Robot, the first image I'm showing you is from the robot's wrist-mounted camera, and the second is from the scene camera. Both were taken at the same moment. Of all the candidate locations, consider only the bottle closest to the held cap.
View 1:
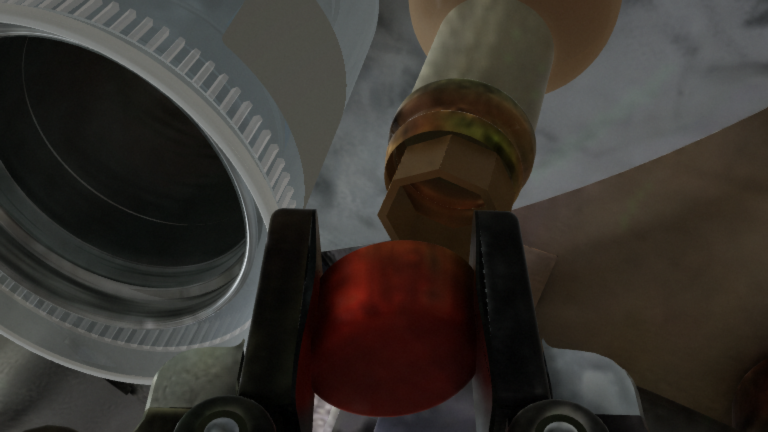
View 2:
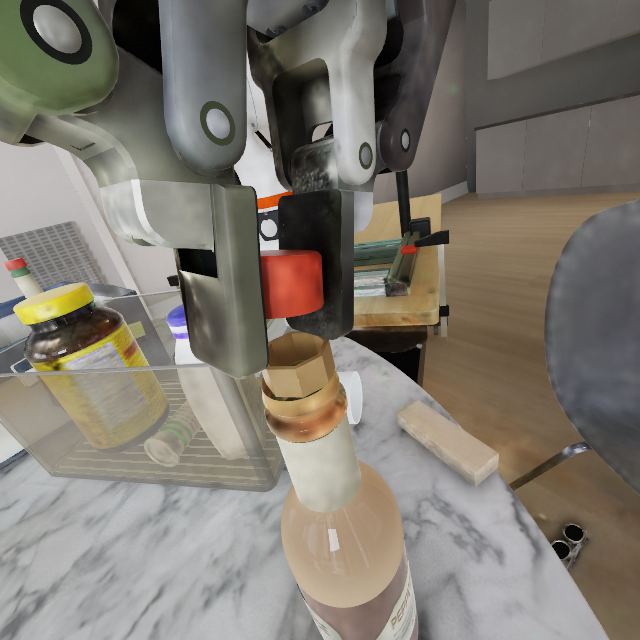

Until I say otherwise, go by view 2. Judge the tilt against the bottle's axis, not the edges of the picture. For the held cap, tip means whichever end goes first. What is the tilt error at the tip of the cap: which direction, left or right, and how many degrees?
Left, 12.9°

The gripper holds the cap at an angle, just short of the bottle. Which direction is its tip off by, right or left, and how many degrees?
Left, 12.9 degrees

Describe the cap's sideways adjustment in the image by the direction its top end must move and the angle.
Left, 12.9°

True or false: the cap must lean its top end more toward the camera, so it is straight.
True

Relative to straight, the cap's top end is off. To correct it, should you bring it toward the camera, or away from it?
toward

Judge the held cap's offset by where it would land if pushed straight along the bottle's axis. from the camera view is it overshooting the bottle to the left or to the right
to the left

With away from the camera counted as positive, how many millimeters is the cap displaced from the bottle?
-4.7 mm

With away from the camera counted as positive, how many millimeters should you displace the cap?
4.7 mm

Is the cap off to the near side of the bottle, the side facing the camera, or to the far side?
near
